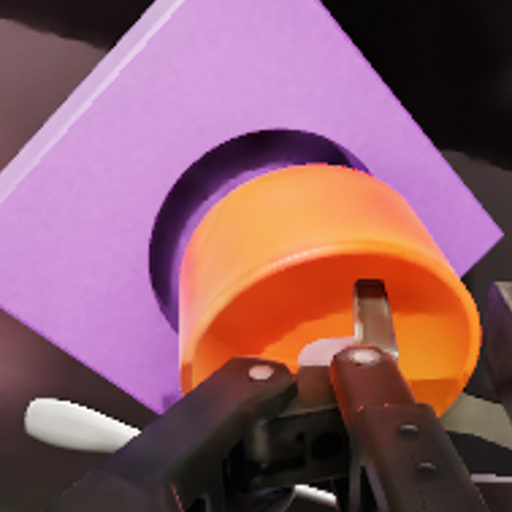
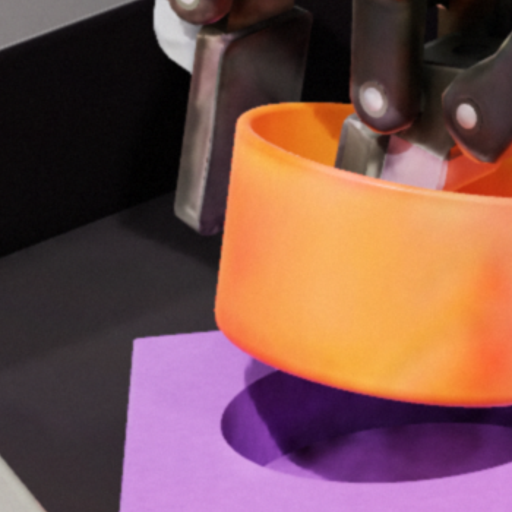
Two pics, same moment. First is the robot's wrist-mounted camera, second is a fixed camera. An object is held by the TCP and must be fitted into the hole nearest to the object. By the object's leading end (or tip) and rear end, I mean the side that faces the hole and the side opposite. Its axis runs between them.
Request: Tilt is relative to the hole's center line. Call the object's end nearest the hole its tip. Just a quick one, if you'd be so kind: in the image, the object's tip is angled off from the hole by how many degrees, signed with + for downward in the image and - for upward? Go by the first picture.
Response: -14°

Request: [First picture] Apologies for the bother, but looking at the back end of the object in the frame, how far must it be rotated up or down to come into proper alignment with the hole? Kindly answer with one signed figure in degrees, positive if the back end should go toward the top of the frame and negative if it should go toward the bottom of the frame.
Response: +14°

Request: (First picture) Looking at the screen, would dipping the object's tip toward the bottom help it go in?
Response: Yes

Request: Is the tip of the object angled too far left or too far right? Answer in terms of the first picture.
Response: Too far right

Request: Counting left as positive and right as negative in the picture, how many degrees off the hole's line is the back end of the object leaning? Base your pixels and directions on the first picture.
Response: 7°

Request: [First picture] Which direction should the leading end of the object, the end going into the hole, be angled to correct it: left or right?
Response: left

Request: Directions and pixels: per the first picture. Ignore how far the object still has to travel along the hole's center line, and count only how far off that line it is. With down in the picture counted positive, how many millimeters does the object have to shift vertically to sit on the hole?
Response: -1.5 mm

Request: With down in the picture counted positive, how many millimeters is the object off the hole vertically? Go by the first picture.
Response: 1.5 mm

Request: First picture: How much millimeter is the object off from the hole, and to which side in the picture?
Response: 4.5 mm to the right

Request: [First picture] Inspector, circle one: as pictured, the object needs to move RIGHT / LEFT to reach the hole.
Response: Left

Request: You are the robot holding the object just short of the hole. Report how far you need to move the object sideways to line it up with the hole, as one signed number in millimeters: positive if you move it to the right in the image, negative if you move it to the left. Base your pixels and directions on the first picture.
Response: -4.5 mm
